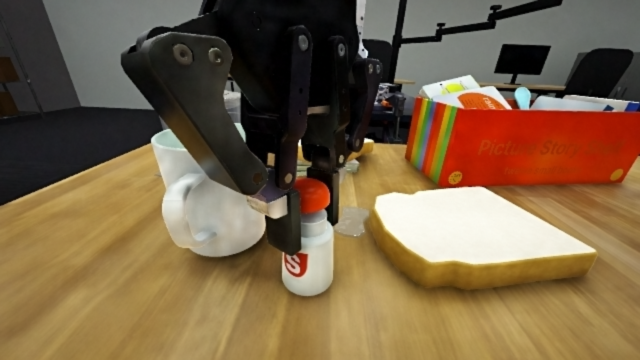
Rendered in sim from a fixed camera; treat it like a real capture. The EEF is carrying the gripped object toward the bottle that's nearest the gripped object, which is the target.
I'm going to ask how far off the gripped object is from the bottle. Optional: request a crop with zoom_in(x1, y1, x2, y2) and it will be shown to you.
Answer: zoom_in(240, 150, 340, 250)
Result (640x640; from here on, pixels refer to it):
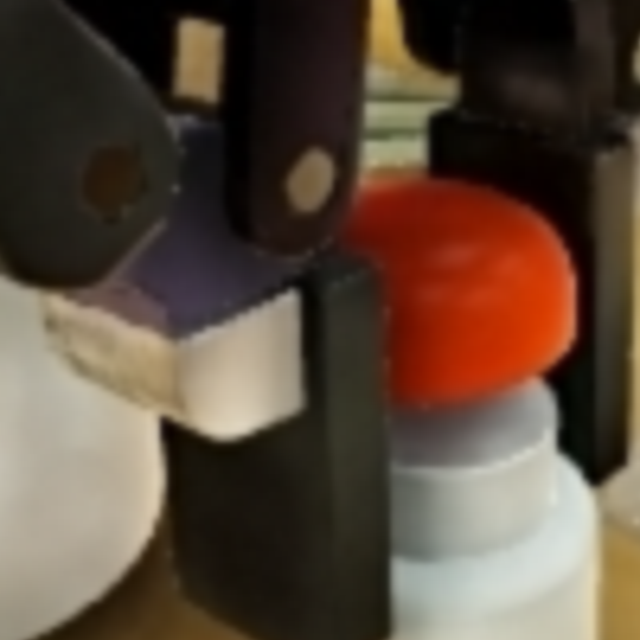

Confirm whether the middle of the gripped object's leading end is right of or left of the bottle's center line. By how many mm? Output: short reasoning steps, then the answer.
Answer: Leading end at (415, 326), bottle at (440, 401)
Gap along the axis ≈ 6.7 mm
Pushed straight on, it lands at (414, 388)
Its miss has a component of 26.1 px left
Scale that way ≈ 10.69 px/mm
Offset = 26.1 / 10.69 = 2.4 mm
Final answer: 2.4 mm left

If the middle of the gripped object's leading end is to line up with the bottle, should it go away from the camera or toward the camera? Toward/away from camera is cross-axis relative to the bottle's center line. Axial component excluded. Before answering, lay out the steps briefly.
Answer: Leading end at (415, 326), bottle at (440, 401)
Gap along the axis ≈ 6.7 mm
Pushed straight on, it lands at (414, 388)
Its miss has a component of 12.9 px away from the camera
Scale that way ≈ 5.8 px/mm
Offset = 12.9 / 5.8 = 2.2 mm
Final answer: toward

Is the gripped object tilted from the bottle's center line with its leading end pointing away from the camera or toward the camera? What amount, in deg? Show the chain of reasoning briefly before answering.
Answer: Leading end at (415, 326)
10 mm back along its center line: (413, 227)
If it were straight, that would be at (416, 229)
The difference has a component of 2.4 px away from the camera
At about 4.97 px/mm, that's 2.4 / 4.97 = 0.5 mm
Its top leans asin(0.5 / 10) = 3° that way, so its leading end points toward the camera
Final answer: 3° toward
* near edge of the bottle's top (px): (440, 472)
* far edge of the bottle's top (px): (440, 340)
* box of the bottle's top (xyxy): [320, 341, 559, 471]
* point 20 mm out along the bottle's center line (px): (443, 208)
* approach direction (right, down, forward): [-0.04, 0.90, 0.42]
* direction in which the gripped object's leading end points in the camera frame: [-0.01, 0.92, 0.38]
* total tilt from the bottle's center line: 3°
